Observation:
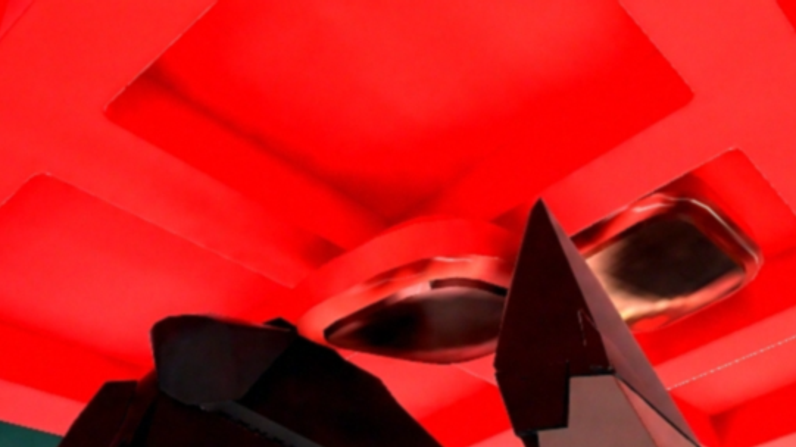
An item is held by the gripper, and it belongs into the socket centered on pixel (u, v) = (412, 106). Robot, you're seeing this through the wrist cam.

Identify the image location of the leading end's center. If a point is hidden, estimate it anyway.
(439, 269)

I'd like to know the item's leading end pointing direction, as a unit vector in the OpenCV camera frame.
[-0.14, -0.91, 0.39]

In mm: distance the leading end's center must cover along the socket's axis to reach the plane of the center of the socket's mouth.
6.1 mm

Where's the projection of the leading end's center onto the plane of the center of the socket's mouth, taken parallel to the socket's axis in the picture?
(434, 237)

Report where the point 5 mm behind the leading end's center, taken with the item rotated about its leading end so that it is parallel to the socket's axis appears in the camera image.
(444, 297)

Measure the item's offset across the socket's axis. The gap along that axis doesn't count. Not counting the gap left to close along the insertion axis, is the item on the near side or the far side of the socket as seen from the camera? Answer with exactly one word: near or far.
far

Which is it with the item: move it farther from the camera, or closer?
Move it closer to the camera, 26.3 mm.

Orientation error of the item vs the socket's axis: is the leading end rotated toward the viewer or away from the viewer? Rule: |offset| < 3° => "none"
Toward

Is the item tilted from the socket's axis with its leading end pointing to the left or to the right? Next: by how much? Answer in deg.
0°
